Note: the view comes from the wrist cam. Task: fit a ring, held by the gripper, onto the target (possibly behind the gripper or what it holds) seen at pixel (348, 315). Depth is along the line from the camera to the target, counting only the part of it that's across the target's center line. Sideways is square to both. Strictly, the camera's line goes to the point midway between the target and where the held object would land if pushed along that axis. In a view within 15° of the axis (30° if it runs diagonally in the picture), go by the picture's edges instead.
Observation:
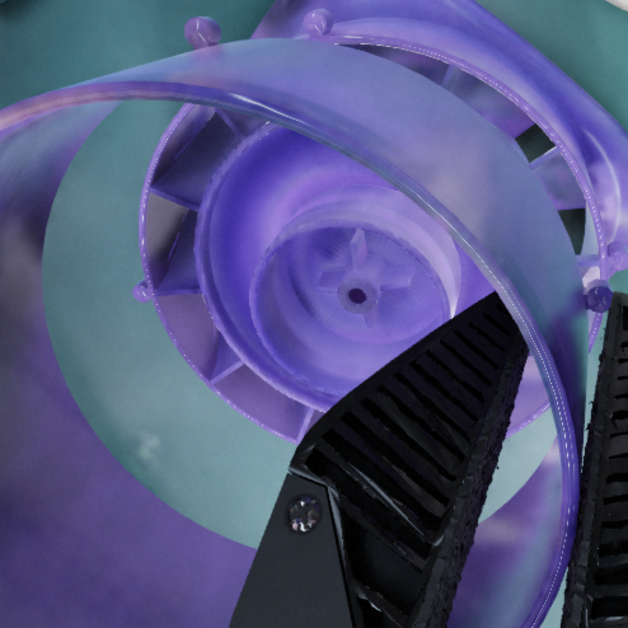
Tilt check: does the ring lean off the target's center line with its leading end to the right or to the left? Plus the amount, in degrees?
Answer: 4 degrees right
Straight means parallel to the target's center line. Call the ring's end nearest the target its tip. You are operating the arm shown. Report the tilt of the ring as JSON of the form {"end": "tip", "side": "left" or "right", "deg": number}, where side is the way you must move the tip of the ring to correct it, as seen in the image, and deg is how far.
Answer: {"end": "tip", "side": "left", "deg": 4}
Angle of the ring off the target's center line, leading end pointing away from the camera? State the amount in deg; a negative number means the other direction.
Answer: +6
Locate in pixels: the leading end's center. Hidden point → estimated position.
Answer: (297, 335)
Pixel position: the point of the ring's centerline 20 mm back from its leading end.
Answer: (263, 379)
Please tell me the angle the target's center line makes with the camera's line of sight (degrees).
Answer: 34
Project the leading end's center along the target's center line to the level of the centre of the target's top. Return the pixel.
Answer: (315, 302)
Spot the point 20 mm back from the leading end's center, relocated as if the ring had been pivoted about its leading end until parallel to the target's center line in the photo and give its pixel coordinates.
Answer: (265, 389)
